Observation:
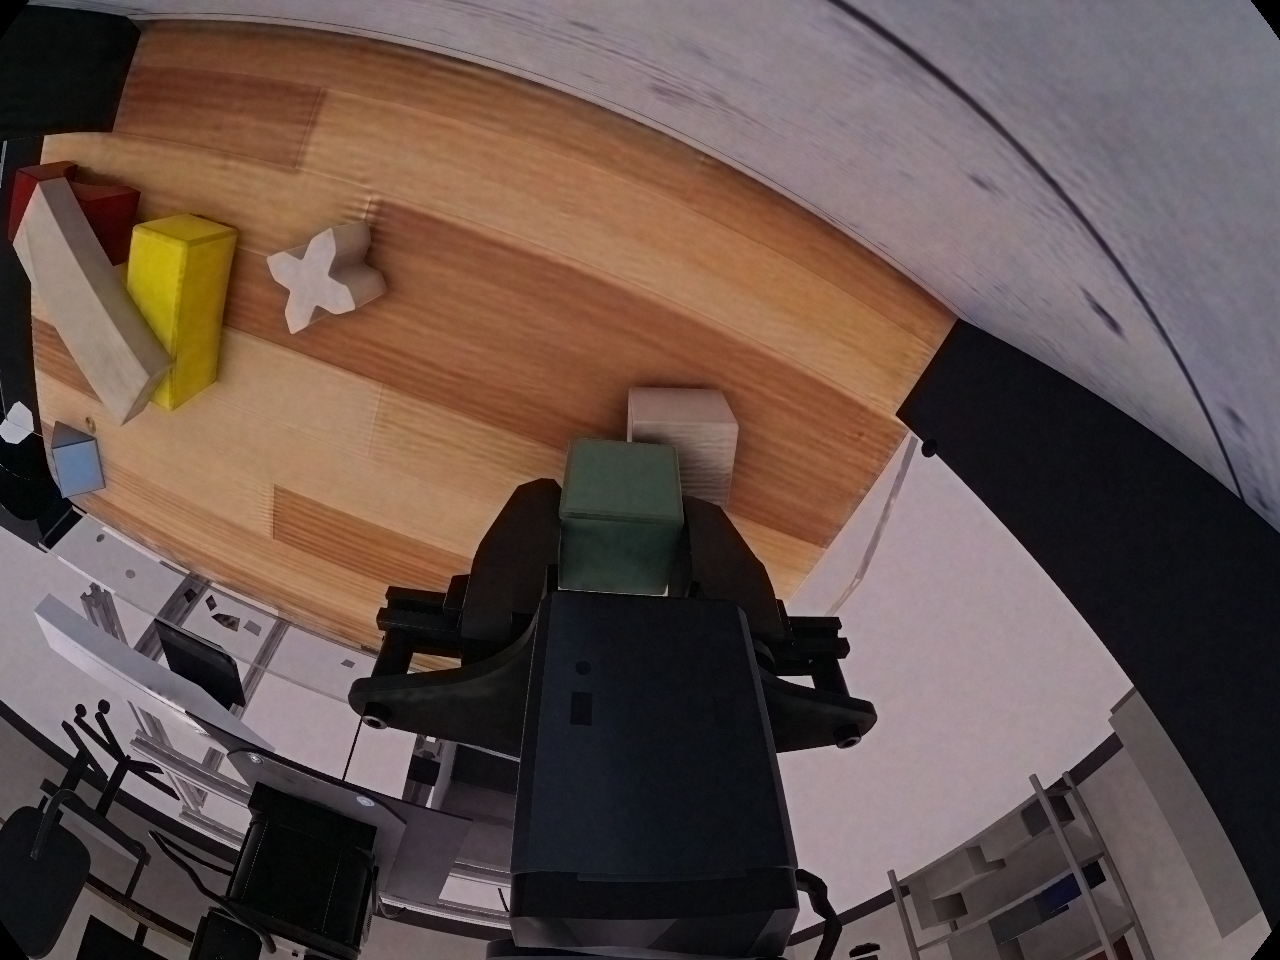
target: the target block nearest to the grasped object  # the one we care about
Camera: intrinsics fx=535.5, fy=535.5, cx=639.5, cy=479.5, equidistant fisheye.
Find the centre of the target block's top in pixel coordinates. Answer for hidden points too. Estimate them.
(682, 470)

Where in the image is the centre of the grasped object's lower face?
(618, 480)

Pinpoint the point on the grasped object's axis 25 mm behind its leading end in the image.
(617, 547)

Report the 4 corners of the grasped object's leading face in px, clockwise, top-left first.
(569, 434), (677, 443), (661, 520), (566, 513)

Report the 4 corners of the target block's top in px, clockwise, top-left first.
(632, 422), (740, 425), (727, 512), (628, 512)

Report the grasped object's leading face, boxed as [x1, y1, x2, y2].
[566, 434, 677, 520]

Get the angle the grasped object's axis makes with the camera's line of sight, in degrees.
42°

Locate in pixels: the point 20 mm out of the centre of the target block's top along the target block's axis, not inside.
(691, 508)

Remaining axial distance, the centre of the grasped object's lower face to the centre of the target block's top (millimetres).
3.1 mm

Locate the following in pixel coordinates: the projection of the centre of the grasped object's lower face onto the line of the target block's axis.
(683, 475)

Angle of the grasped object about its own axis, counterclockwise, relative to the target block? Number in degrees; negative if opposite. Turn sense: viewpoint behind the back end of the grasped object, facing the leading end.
-4

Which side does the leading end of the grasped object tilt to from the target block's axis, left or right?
Right

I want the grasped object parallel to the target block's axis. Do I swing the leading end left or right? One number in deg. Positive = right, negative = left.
-3

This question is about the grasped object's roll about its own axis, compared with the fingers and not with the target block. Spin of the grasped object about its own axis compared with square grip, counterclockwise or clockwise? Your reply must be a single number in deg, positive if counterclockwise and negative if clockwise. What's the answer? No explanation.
+1

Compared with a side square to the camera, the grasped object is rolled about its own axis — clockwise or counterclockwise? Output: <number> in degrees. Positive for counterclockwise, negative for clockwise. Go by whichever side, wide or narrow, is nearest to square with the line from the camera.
-4

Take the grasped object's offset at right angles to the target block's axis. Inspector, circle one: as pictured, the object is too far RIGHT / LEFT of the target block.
Left

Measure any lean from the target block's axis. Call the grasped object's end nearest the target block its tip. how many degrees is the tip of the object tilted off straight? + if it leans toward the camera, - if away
+11°

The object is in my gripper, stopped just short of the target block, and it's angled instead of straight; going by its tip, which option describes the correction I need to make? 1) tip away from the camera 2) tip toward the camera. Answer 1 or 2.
1

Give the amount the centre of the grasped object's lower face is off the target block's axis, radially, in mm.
18.7 mm
